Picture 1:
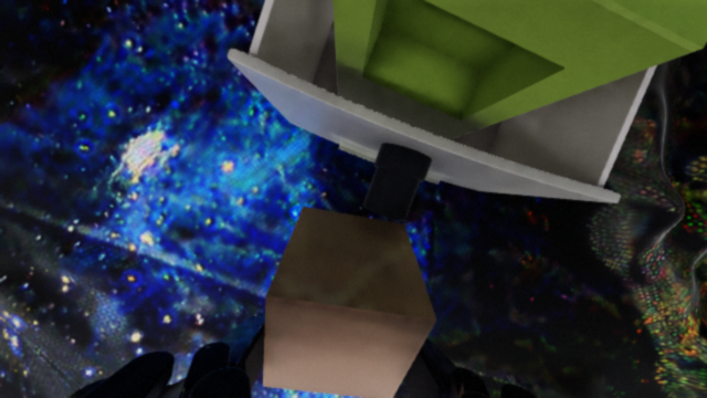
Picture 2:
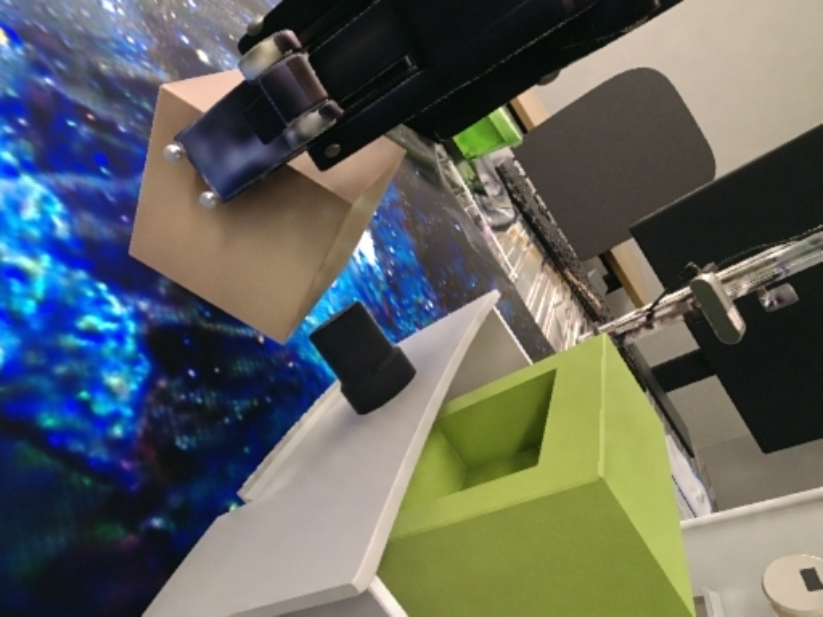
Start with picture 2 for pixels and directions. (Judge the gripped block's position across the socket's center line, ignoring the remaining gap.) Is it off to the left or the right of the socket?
right

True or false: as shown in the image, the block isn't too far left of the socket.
True

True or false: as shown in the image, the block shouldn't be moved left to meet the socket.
False

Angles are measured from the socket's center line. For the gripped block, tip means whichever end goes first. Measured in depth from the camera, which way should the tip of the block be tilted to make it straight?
Away from the camera

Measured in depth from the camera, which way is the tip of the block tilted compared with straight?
Toward the camera

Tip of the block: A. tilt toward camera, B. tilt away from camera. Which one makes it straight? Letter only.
B

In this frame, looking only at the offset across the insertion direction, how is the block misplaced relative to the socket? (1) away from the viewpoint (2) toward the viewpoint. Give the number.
1

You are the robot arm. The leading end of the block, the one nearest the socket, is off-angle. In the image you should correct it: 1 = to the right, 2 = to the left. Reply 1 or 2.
2

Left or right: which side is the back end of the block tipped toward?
Left

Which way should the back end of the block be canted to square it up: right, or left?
It should be canted right.
